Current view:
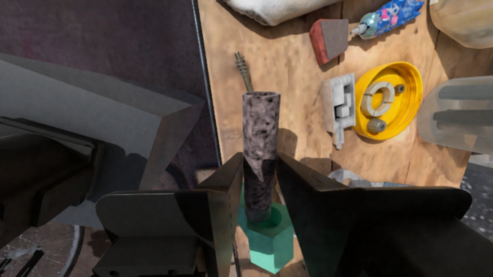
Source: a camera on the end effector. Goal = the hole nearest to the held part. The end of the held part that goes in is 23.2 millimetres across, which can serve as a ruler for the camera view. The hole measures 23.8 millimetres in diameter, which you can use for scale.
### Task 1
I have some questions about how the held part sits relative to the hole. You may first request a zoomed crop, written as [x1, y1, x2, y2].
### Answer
[160, 117, 320, 277]
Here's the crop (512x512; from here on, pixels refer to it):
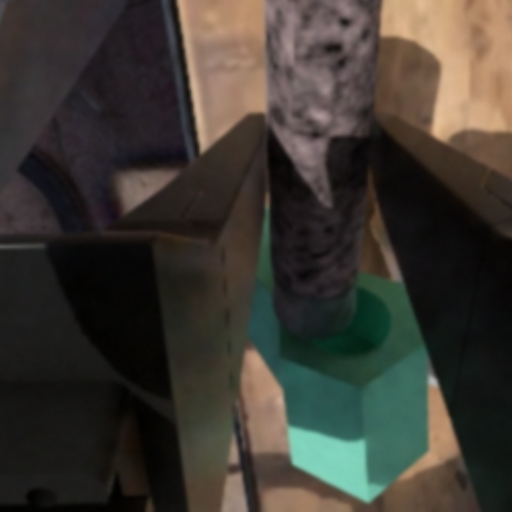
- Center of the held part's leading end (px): (313, 304)
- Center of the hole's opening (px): (346, 317)
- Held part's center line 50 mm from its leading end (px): (317, 149)
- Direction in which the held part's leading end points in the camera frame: [0.01, 0.91, 0.41]
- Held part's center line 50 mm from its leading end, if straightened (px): (297, 136)
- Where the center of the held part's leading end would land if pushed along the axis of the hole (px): (314, 310)
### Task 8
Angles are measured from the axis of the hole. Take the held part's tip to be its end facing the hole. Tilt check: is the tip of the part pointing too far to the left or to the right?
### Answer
left
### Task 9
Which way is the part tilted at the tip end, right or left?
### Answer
Left
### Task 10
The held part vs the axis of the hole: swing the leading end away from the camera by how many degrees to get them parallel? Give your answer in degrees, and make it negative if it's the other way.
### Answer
-7
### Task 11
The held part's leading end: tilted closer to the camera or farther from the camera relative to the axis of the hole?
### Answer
Farther
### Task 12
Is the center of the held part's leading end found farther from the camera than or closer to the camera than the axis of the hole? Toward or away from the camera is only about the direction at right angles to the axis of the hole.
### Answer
Farther
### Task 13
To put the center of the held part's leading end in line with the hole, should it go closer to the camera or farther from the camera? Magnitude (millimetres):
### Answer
Closer, 3 mm
